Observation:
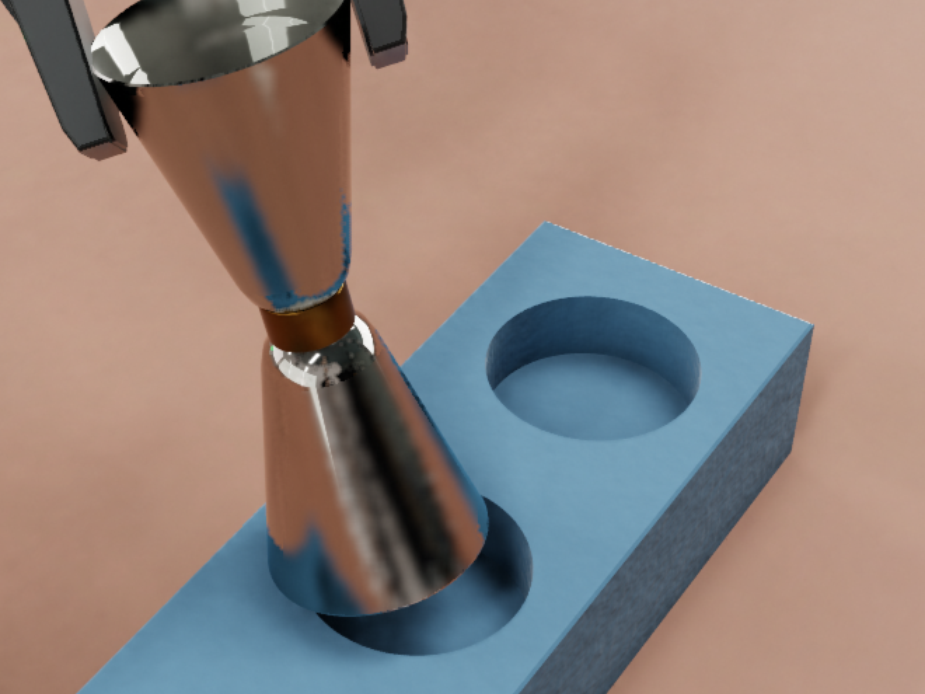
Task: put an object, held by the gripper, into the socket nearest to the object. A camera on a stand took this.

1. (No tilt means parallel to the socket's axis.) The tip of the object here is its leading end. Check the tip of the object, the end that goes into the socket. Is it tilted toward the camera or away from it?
Toward the camera
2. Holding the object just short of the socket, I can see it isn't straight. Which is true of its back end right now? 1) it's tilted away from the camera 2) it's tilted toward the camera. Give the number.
1
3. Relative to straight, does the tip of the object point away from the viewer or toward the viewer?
toward
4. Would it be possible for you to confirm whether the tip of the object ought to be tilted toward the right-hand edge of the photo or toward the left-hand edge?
It ought to be tilted toward the left-hand edge.
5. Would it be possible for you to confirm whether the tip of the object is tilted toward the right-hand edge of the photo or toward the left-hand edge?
It is tilted toward the right-hand edge.
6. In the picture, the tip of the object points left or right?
right
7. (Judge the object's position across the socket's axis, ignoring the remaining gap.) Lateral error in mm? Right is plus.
-7.5 mm
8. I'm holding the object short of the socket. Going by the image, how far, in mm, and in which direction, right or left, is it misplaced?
7.5 mm, left
